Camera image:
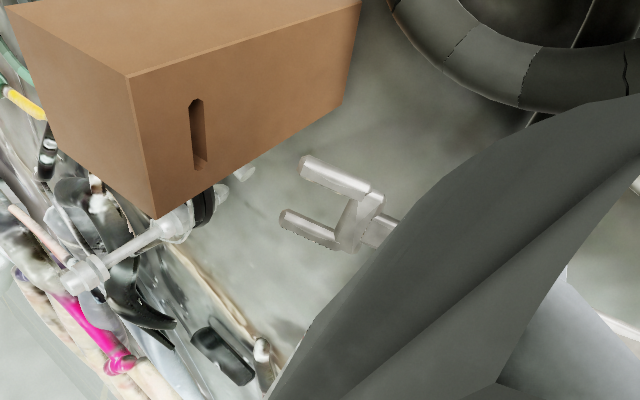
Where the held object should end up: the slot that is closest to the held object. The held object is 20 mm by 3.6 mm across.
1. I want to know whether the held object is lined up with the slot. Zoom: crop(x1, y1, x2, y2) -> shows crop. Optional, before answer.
crop(140, 0, 500, 360)
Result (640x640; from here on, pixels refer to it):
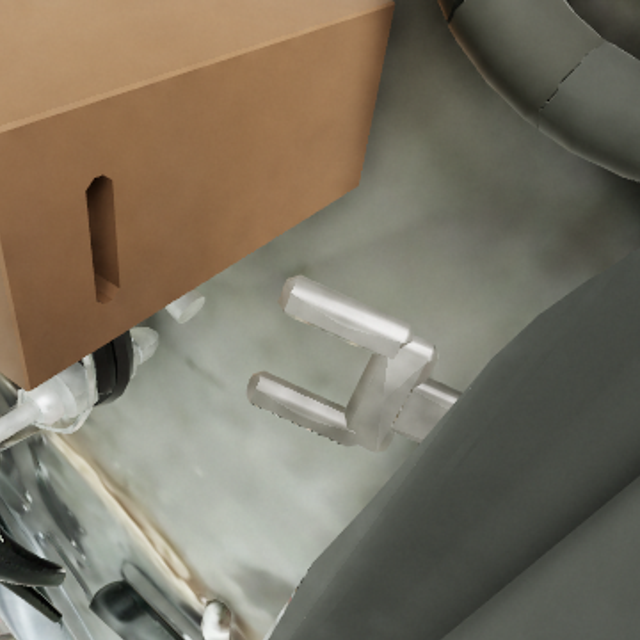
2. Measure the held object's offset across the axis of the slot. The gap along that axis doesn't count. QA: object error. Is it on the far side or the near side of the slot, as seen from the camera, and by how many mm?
Near side, 2.8 mm
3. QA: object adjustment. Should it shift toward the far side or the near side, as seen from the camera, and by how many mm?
Far side, 2.8 mm
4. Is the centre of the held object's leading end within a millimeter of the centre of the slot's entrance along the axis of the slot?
No
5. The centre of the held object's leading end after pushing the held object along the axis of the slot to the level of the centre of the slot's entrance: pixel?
(92, 236)
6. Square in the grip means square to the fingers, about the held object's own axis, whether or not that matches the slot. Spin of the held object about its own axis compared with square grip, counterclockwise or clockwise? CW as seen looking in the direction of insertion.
Clockwise
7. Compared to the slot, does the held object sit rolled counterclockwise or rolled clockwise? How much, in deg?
Clockwise, 8 degrees
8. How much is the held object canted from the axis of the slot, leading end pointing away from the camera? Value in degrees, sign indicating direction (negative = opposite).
-19
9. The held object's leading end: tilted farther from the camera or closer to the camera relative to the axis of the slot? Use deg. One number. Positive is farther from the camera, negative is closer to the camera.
-19
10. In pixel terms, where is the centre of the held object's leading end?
(264, 339)
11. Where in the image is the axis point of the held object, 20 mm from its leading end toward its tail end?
(415, 407)
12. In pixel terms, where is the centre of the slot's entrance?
(104, 243)
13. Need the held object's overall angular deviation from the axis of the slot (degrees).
20 degrees
